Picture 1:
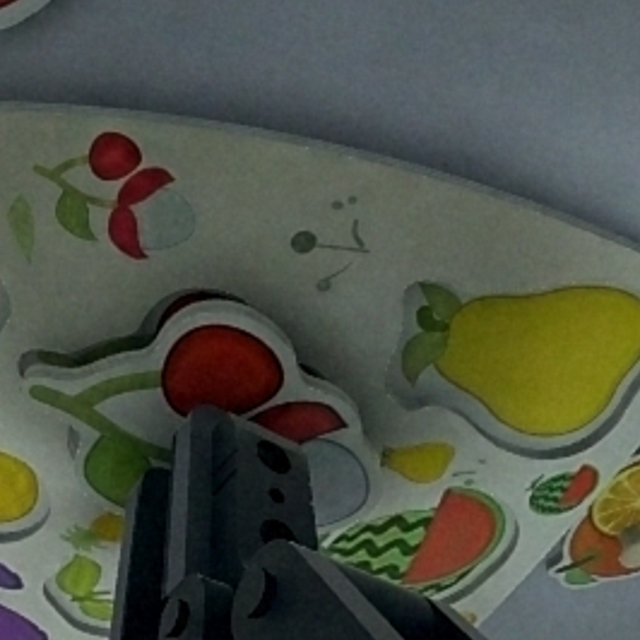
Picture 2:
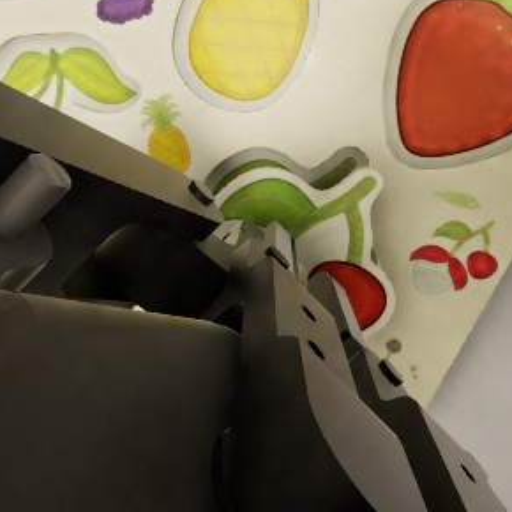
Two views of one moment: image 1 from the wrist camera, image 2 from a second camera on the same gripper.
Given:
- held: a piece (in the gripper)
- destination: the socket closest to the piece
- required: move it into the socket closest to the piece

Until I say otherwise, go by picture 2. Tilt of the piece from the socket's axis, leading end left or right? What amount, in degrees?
Right, 1°
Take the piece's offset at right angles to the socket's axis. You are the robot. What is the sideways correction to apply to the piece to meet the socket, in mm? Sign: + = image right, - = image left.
-2.9 mm
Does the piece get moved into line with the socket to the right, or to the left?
left
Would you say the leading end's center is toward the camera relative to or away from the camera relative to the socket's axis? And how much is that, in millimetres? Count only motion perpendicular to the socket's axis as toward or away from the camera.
Away, 3.1 mm
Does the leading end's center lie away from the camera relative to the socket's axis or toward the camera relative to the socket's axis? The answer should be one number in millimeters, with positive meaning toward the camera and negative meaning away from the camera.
-3.1
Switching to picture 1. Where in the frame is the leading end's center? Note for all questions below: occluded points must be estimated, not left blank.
[214, 444]
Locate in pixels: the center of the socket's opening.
[201, 427]
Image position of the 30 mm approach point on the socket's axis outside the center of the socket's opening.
[201, 542]
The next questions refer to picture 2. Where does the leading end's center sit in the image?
[270, 269]
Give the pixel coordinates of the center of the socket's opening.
[261, 248]
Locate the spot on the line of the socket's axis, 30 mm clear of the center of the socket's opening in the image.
[258, 287]
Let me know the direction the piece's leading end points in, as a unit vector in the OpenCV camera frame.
[0.12, -0.14, 0.98]
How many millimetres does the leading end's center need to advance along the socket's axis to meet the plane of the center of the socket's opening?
8.5 mm
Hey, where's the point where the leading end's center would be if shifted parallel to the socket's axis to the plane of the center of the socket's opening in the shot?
[271, 259]
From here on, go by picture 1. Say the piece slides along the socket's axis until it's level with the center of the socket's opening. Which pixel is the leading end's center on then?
[213, 415]
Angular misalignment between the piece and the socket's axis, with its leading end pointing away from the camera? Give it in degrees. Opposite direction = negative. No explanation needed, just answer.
-1
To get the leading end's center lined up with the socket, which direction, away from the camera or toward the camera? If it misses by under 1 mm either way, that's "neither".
Away
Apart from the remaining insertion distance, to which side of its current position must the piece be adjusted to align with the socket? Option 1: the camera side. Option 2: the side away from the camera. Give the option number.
2
